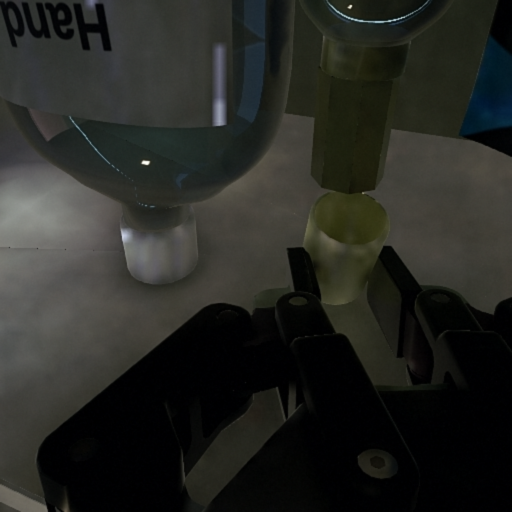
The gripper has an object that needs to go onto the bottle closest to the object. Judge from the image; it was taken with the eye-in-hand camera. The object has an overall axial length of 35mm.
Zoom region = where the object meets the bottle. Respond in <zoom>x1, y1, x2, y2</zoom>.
<zoom>230, 140, 450, 360</zoom>
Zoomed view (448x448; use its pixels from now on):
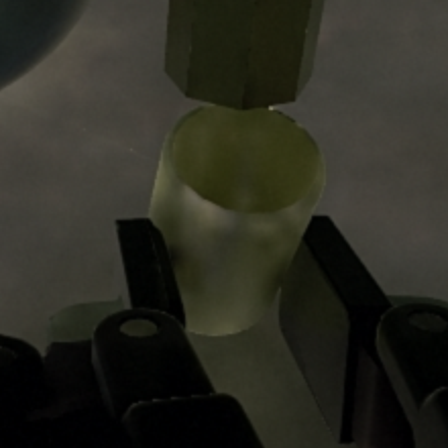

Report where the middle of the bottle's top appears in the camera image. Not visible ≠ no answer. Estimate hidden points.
(237, 73)

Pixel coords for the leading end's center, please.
(245, 155)

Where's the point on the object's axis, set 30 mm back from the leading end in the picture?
(214, 266)

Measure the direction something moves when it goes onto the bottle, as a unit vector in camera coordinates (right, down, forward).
[0.00, -0.79, -0.61]

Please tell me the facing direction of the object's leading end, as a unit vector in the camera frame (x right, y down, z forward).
[0.03, -0.59, -0.81]

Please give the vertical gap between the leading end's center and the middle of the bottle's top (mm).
13.6 mm

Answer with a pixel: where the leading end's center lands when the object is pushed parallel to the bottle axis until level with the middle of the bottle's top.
(256, 75)

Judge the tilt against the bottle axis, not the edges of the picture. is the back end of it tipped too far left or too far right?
left

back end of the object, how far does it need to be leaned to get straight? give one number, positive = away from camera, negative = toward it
-16°

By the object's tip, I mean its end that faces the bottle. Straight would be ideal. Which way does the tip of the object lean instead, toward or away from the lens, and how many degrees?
Toward the lens, 16°
